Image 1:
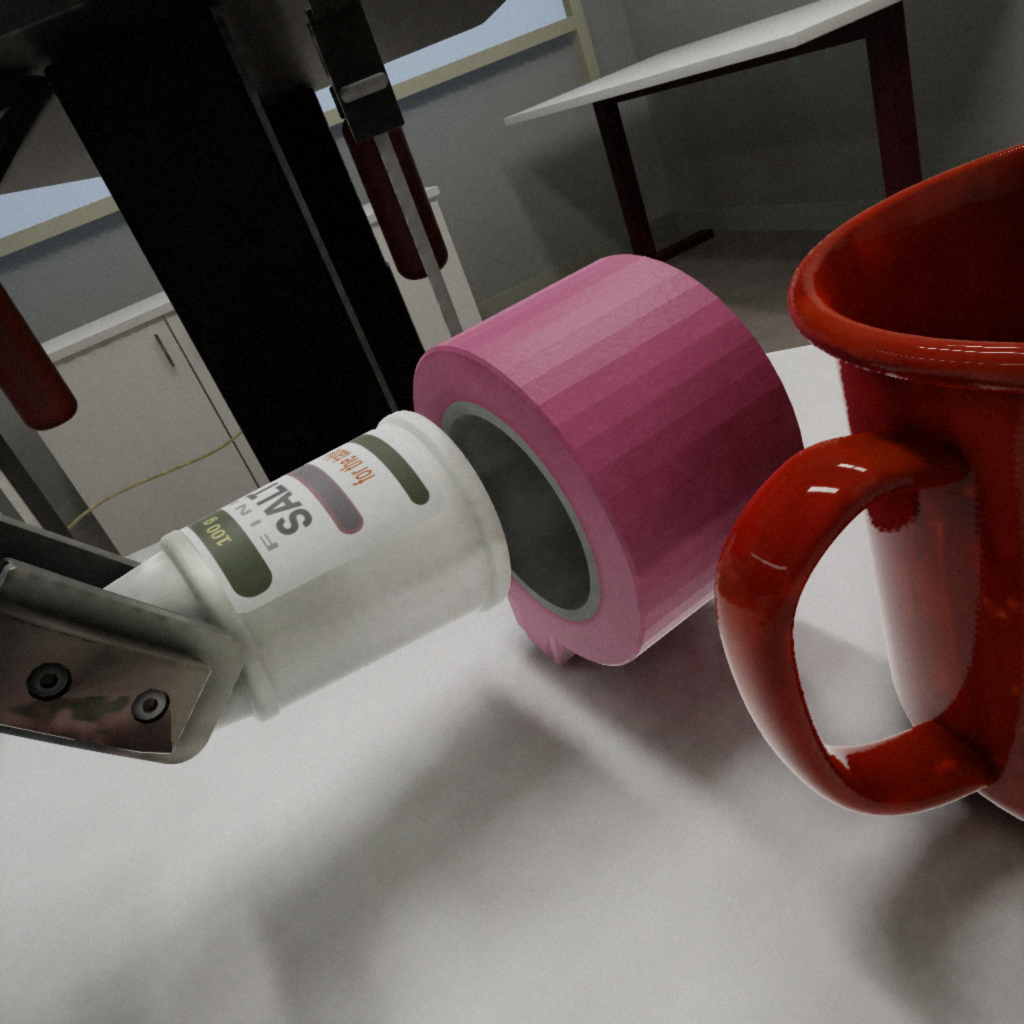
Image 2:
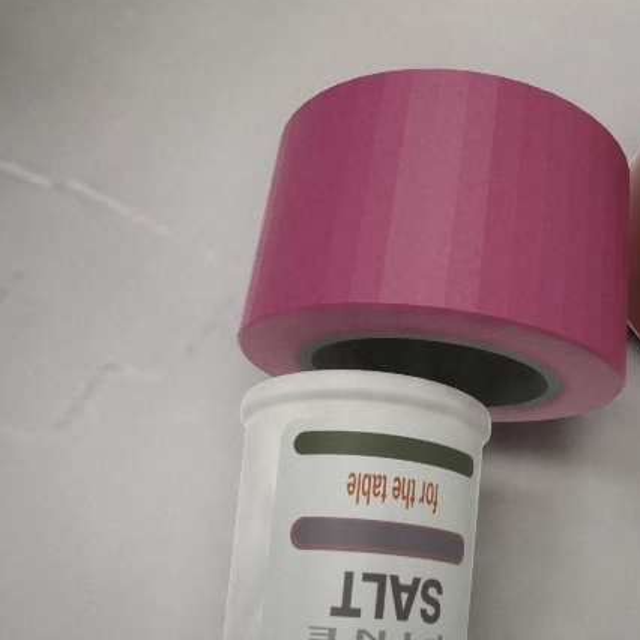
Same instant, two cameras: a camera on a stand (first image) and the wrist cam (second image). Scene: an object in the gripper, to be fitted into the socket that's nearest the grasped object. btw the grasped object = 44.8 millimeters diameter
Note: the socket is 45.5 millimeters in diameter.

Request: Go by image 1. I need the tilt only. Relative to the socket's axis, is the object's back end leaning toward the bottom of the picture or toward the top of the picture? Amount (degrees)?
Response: up, 3°
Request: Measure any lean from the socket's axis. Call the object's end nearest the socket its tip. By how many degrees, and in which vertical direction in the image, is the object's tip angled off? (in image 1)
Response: 3° down
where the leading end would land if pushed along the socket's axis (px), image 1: [482, 487]
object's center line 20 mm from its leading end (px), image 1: [364, 554]
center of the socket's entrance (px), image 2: [428, 377]
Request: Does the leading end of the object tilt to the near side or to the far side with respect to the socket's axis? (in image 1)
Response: far side
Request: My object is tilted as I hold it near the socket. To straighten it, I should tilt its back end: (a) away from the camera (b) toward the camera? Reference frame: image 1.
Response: a
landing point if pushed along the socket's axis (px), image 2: [375, 363]
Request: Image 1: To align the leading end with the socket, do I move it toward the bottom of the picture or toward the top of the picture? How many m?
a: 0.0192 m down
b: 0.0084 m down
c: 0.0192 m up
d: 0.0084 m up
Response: b
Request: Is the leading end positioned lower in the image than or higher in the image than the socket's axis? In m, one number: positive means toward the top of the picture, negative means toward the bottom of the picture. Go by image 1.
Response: +0.0084
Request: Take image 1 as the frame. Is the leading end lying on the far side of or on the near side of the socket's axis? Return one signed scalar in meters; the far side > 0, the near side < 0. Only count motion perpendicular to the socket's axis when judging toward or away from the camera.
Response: +0.0077
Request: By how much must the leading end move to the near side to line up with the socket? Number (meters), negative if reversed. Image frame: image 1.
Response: +0.0077
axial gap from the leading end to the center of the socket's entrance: 0.0088 m
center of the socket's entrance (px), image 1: [515, 514]
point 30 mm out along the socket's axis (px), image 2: [409, 538]
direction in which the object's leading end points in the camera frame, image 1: [0.79, -0.45, 0.42]
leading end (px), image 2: [368, 410]
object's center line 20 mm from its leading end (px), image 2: [356, 522]
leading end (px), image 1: [448, 508]
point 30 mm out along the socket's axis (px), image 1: [390, 595]
